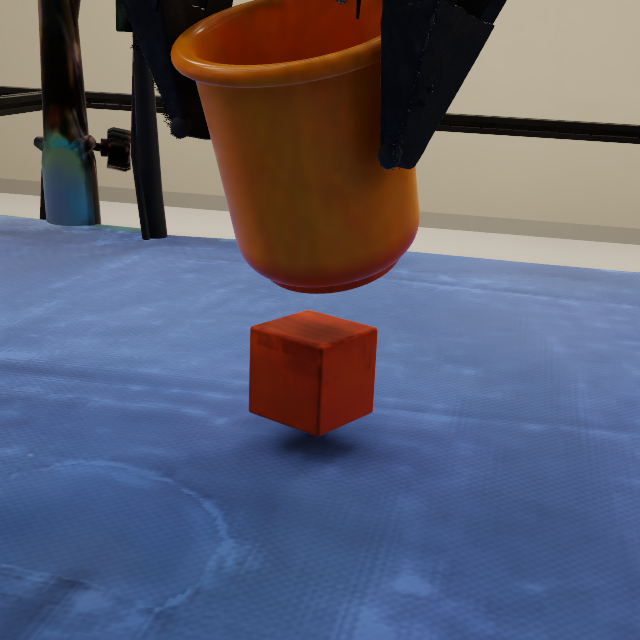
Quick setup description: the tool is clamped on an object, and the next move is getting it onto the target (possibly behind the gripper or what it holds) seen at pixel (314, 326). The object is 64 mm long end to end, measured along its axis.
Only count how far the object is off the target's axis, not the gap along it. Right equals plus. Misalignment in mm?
4.1 mm
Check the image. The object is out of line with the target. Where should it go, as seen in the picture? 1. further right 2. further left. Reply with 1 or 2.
2
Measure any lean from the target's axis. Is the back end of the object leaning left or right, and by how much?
Left, 11°
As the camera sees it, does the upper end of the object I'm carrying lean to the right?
No
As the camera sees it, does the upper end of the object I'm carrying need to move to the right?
Yes
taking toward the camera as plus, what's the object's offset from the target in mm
-6.7 mm
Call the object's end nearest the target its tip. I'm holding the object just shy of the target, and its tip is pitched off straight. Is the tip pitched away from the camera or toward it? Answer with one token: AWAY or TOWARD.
AWAY
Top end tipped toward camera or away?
toward
